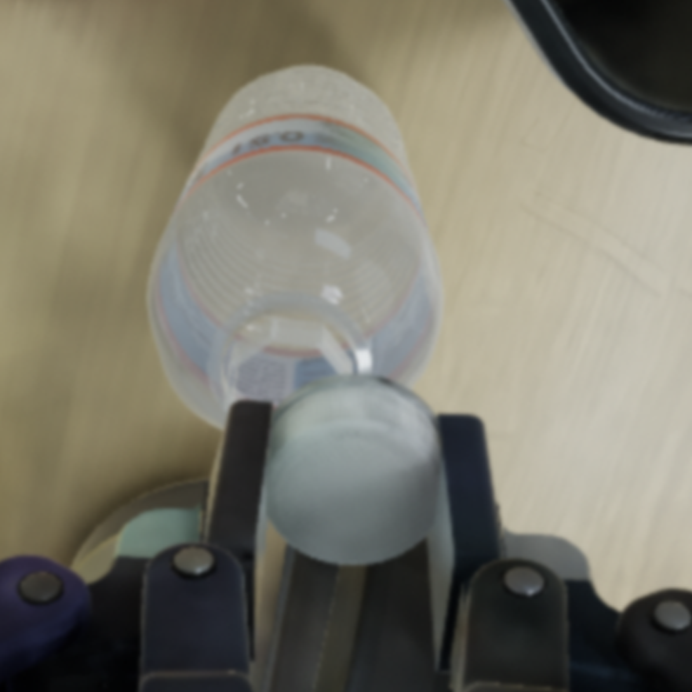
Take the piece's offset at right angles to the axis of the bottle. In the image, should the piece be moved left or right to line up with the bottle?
Left

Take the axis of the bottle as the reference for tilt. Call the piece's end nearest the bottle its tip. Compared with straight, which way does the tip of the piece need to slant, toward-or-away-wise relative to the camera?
Away from the camera

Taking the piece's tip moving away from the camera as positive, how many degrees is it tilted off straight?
-7°

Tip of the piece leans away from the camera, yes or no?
No

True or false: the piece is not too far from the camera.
True

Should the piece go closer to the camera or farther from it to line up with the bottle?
Farther
